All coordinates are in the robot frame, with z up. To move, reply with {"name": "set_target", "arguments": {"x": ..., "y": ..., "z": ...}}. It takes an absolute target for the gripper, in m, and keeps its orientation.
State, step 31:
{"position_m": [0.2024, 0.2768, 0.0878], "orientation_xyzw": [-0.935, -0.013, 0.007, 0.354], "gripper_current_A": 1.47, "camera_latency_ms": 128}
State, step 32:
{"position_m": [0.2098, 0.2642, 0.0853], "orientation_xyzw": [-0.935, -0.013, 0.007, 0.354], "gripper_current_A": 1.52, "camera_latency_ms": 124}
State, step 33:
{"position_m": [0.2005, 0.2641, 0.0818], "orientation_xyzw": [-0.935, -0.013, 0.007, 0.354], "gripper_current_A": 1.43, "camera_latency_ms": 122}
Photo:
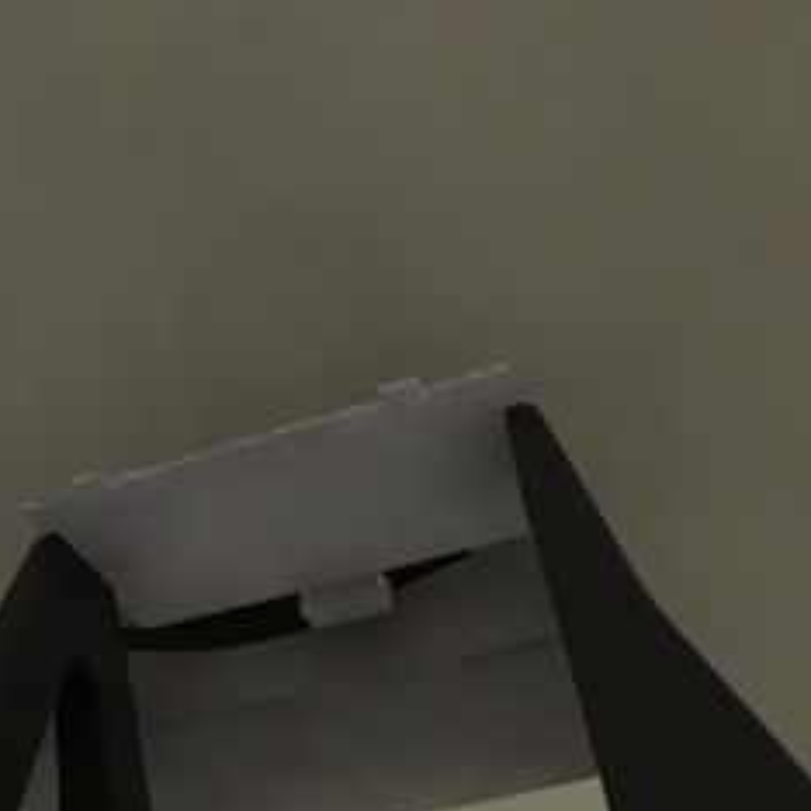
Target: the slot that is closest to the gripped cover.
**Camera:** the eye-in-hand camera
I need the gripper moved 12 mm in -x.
{"name": "set_target", "arguments": {"x": 0.1885, "y": 0.2641, "z": 0.0818}}
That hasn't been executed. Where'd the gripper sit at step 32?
[0.2098, 0.2642, 0.0853]
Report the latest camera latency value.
122 ms
